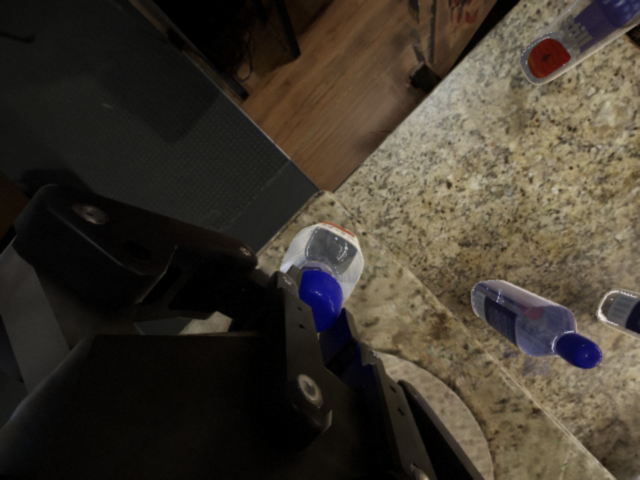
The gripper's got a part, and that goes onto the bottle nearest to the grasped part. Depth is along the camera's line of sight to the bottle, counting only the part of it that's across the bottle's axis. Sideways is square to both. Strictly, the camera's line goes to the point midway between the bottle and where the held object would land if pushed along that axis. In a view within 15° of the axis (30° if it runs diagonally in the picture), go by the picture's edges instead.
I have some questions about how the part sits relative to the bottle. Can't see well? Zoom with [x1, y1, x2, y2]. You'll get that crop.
[250, 240, 360, 350]
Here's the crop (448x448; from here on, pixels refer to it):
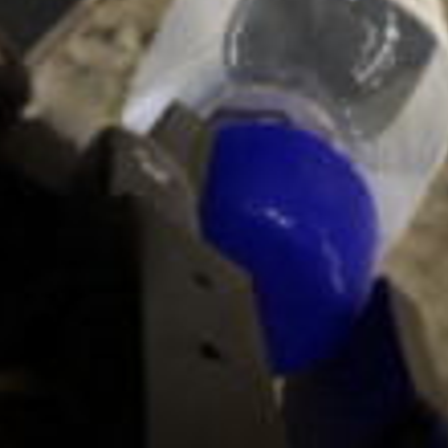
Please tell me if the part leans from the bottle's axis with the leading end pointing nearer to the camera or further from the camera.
nearer
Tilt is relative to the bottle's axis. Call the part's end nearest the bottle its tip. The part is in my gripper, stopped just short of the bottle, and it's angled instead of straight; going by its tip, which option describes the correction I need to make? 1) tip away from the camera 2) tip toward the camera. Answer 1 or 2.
1
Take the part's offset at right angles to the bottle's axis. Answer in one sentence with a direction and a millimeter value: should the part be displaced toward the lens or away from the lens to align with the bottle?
It should be displaced 2 mm away from the lens.
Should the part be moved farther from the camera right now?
Yes
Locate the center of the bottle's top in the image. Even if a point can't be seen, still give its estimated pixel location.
[249, 186]
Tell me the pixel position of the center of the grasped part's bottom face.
[272, 212]
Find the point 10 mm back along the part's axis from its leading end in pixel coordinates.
[256, 252]
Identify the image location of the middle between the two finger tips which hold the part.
[244, 257]
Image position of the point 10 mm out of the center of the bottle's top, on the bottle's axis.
[239, 205]
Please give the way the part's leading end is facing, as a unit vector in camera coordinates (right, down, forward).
[0.21, -0.35, 0.91]
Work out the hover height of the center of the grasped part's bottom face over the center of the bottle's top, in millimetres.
13
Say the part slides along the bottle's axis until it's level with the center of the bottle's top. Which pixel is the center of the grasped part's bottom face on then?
[283, 186]
